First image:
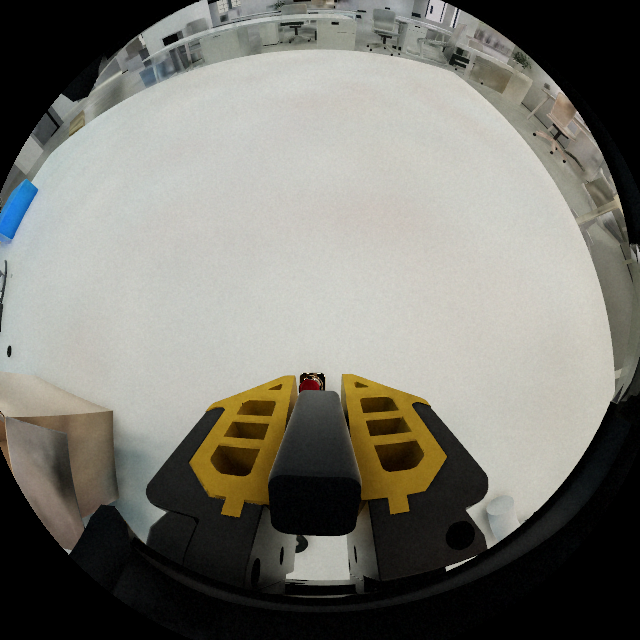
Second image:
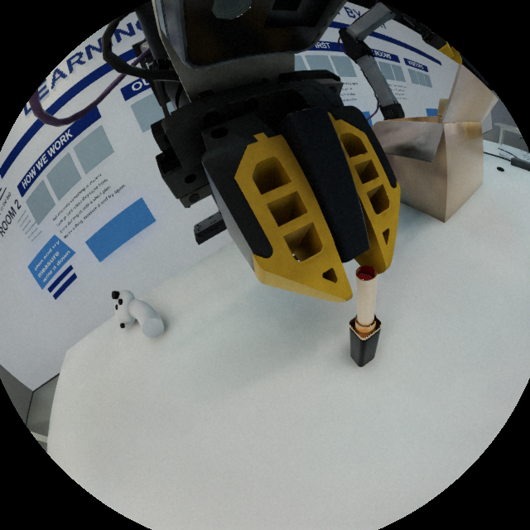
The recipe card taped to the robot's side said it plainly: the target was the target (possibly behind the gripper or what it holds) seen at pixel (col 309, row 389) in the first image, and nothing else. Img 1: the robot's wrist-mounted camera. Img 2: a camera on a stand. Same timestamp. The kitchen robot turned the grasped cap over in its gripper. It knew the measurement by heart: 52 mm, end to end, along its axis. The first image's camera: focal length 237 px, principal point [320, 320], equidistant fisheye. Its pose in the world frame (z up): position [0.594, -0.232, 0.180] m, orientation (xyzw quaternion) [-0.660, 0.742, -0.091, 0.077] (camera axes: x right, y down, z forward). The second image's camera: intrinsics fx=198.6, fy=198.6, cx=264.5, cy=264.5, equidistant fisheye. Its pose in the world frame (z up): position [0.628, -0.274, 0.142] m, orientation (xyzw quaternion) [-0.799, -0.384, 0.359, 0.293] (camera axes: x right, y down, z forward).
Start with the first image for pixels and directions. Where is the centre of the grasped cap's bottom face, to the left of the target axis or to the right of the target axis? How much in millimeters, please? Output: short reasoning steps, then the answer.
Leading end at [318, 409], target at [309, 389]
Gap along the axis ≈ 9.7 mm
Pushed straight on, it lands at [318, 406]
Its miss has a component of 8.6 px to the right
Scale that way ≈ 2.51 px/mm
Offset = 8.6 / 2.51 = 3.4 mm
Final answer: 3.4 mm right

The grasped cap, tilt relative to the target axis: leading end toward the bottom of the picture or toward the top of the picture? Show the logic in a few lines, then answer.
Leading end at [318, 409]
50 mm back along its center line: [314, 502]
If it were straight, that would be at [318, 453]
The difference has a component of 51.2 px toward the bottom of the picture
At about 5.33 px/mm, that's 51.2 / 5.33 = 9.6 mm
Its rear end leans asin(9.6 / 50) = 11° that way, so its leading end points toward the top of the picture
Final answer: Up

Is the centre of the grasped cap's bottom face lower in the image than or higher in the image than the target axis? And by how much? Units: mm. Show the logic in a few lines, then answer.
Leading end at [318, 409], target at [309, 389]
Gap along the axis ≈ 9.7 mm
Pushed straight on, it lands at [318, 406]
Its miss has a component of 17.3 px toward the bottom of the picture
Scale that way ≈ 2.45 px/mm
Offset = 17.3 / 2.45 = 7.1 mm
Final answer: 7.1 mm lower
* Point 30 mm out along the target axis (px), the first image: [305, 394]
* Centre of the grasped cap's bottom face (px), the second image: [347, 249]
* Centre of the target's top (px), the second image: [366, 272]
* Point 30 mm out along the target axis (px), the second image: [361, 203]
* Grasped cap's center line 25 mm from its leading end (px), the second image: [328, 188]
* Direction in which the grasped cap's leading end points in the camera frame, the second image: [0.40, 0.82, 0.40]
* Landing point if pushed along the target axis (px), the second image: [349, 268]

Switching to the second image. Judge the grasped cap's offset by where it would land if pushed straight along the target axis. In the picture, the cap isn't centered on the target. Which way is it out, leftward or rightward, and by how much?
Leftward, 7.1 mm

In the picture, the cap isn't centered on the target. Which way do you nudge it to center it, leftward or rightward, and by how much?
Rightward, 7.1 mm

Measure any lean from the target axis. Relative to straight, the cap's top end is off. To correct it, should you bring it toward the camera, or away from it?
toward

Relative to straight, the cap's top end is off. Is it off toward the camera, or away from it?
away
